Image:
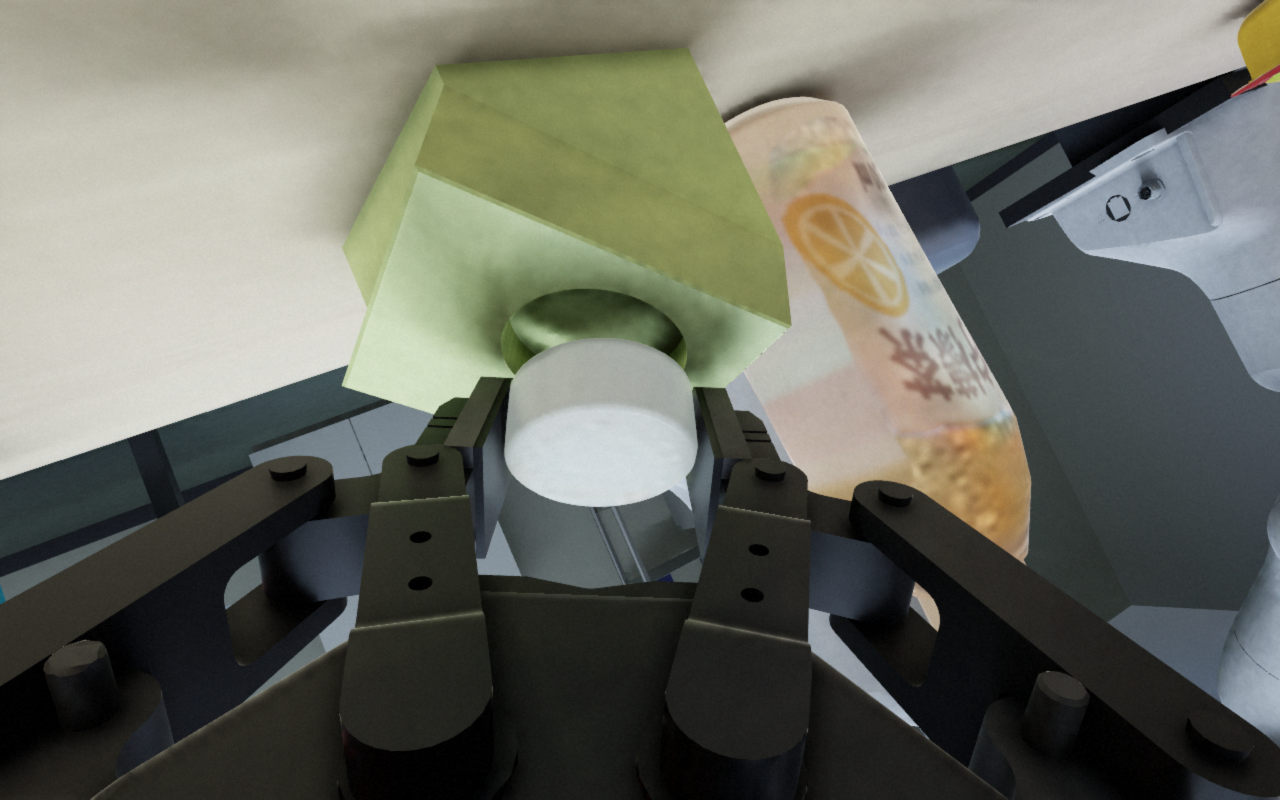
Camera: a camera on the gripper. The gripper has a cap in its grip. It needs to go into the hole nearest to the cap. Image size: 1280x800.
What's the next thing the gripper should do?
Swing the cap's rear end 5° left, pivoting on its leading end. Shift the cap 2.3 mm left and 3.5 mm toward the camera. Then push it straight in.
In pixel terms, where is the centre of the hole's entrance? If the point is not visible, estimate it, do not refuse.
(594, 354)
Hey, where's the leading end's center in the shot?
(600, 396)
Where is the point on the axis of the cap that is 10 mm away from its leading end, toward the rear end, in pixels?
(601, 435)
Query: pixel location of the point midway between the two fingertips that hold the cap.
(601, 433)
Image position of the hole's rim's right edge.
(686, 364)
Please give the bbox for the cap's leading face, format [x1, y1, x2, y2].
[509, 335, 690, 445]
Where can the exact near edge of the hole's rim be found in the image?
(599, 289)
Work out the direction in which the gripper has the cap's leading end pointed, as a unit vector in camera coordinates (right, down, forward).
[-0.04, -0.80, 0.59]
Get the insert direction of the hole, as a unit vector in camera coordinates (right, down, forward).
[0.04, -0.81, 0.59]
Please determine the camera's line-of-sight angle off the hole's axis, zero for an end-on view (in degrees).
51
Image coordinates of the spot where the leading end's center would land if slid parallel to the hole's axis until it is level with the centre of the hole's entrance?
(603, 365)
